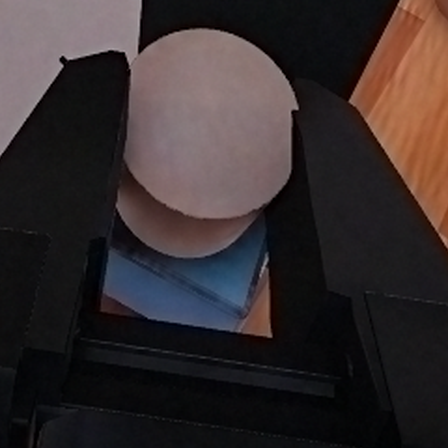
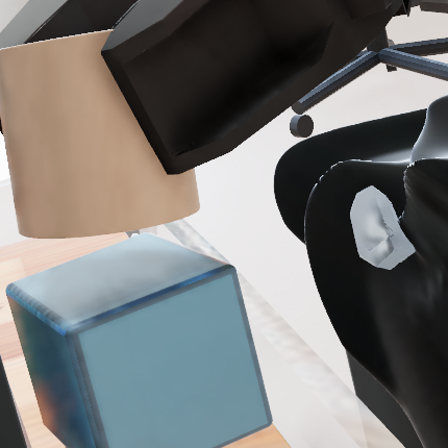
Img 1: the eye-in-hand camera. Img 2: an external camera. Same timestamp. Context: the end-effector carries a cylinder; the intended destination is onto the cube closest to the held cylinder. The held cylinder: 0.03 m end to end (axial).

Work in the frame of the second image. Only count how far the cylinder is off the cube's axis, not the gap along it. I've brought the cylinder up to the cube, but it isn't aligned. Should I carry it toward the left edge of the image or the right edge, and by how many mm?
The left edge, 1.7 mm
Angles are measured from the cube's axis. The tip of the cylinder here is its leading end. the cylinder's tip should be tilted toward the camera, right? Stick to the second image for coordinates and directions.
no
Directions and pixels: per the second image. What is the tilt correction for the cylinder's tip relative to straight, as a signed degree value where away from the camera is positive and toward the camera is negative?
+8°
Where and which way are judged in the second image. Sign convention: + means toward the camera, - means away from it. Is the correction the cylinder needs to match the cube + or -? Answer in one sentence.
The correction is -.
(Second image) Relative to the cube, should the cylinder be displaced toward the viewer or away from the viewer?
Away from the viewer
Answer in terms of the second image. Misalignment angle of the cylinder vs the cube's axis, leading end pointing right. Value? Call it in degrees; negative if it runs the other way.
-6
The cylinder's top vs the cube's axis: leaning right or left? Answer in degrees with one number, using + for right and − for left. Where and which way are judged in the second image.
6
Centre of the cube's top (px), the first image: (199, 202)
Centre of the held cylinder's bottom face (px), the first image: (185, 170)
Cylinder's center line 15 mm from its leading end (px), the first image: (196, 144)
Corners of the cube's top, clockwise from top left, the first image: (162, 109), (291, 169), (247, 321), (96, 239)
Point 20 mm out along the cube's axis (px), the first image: (212, 153)
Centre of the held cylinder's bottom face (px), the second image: (108, 220)
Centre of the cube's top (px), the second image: (112, 274)
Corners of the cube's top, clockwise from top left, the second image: (0, 284), (149, 228), (238, 262), (66, 330)
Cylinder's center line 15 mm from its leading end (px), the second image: (94, 128)
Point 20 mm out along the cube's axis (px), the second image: (81, 161)
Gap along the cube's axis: 10.3 mm
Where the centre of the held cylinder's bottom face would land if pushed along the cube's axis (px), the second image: (124, 279)
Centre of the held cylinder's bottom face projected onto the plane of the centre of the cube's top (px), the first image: (180, 194)
